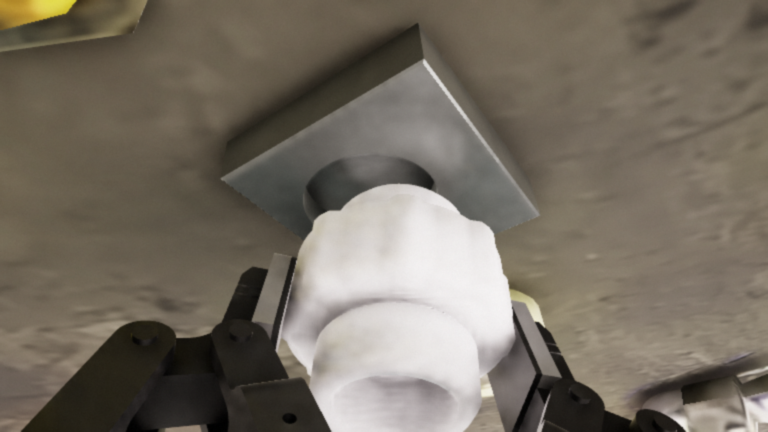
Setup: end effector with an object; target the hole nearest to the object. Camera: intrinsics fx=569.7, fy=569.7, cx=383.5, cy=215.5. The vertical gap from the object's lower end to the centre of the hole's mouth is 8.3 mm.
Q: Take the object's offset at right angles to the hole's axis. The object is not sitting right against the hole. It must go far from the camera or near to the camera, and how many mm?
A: Near to the camera, by 5.2 mm.
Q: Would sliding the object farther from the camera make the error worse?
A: Yes
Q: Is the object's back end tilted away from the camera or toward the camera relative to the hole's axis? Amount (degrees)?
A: 8 deg toward
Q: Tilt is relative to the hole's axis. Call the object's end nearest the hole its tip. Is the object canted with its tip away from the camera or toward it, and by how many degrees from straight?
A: Tip away from the camera, 8°
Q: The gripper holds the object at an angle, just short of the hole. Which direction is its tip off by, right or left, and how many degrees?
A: Right, 5 degrees
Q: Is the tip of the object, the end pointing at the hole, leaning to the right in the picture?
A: Yes
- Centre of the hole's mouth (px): [371, 202]
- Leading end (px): [399, 230]
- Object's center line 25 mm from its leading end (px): [398, 287]
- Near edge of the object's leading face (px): [398, 181]
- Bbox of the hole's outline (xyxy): [303, 153, 438, 243]
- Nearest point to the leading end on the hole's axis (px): [371, 221]
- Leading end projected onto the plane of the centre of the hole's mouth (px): [398, 211]
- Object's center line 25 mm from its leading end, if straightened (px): [405, 294]
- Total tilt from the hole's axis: 10 deg
